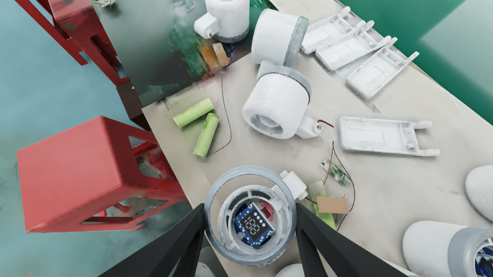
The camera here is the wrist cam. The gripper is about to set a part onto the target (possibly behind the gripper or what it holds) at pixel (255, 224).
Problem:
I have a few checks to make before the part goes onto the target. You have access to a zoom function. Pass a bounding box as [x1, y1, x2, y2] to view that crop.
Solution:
[140, 97, 320, 277]
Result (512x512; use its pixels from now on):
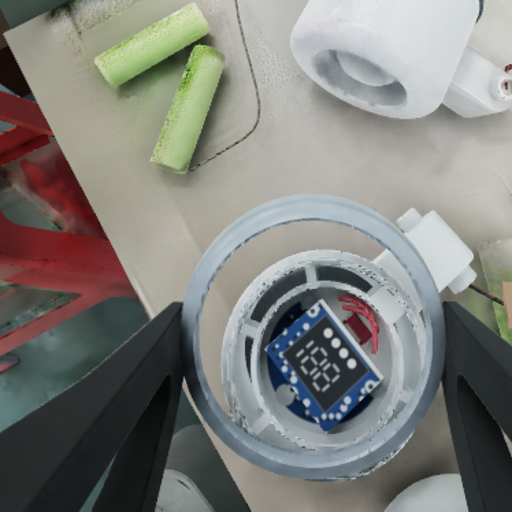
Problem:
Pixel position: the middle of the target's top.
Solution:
[327, 363]
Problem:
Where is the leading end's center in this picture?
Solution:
[312, 322]
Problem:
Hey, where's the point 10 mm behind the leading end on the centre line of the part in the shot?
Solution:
[312, 336]
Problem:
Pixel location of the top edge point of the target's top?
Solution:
[325, 259]
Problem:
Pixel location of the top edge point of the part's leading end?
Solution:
[311, 193]
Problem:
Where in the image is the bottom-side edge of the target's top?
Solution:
[329, 481]
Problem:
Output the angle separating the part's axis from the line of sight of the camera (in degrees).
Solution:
17
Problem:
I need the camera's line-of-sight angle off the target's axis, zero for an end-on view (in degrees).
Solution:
9
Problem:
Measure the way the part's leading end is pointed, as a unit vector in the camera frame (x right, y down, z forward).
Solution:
[0.01, 0.11, 0.99]
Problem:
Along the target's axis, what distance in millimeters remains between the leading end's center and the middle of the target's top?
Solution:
Unclear when looking along the axis: roughly 4 to 19 mm. A side view would settle it.
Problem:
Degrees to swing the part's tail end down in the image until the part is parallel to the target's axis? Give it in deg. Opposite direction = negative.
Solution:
-13
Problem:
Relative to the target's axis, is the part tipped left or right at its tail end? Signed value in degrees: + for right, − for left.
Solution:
-1
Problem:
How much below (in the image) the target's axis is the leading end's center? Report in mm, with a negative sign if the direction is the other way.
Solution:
-10.9
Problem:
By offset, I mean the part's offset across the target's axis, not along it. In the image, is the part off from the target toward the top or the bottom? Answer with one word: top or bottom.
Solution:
top
